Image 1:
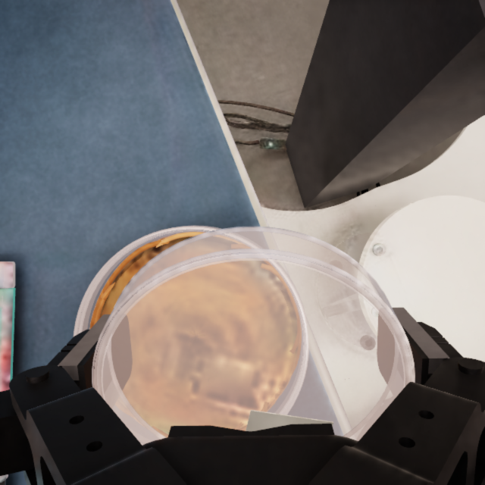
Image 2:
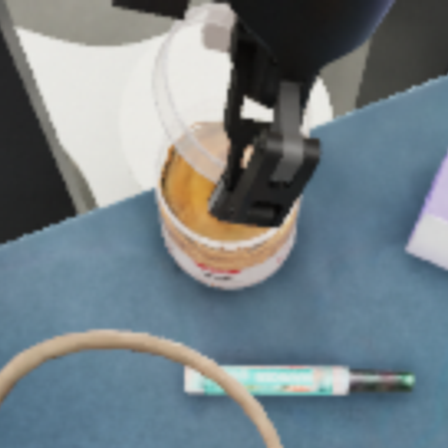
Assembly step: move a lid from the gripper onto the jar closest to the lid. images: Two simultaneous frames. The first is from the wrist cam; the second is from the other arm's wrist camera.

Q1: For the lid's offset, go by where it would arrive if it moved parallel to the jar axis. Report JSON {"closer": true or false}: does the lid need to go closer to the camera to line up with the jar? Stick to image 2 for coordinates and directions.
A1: {"closer": true}

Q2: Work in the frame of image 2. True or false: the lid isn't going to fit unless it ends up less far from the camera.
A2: True

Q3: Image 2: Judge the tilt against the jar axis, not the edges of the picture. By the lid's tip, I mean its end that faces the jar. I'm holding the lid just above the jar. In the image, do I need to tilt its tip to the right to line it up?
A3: Yes

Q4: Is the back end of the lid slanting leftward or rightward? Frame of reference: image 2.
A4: It slants rightward.

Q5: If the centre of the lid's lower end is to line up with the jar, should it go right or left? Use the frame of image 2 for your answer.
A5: Left

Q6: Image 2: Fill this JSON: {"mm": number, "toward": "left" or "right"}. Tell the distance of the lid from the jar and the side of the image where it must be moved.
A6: {"mm": 0.6, "toward": "left"}

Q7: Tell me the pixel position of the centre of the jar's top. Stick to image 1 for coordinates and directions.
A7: [190, 344]

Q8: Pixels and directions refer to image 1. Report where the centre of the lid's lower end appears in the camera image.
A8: [252, 360]

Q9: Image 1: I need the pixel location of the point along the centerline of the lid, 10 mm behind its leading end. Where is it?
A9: [252, 384]

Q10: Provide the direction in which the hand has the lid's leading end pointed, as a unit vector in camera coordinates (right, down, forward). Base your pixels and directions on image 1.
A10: [0.02, -0.40, 0.92]

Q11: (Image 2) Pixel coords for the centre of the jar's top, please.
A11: [228, 171]

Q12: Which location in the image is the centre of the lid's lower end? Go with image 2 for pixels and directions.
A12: [228, 107]

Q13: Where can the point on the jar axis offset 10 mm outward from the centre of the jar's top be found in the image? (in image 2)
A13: [228, 160]

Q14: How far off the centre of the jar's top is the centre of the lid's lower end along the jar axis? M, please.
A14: 0.0222 m

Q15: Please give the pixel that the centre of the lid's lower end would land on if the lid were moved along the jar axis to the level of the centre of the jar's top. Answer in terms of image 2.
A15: [229, 132]

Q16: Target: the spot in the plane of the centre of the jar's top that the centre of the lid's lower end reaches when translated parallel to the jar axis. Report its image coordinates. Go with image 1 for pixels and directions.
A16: [251, 346]

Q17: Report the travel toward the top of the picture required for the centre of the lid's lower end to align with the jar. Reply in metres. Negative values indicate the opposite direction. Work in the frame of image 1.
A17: +0.0006

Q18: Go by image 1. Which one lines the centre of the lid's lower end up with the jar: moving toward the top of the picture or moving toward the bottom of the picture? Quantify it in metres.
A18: Up, 0.0006 m
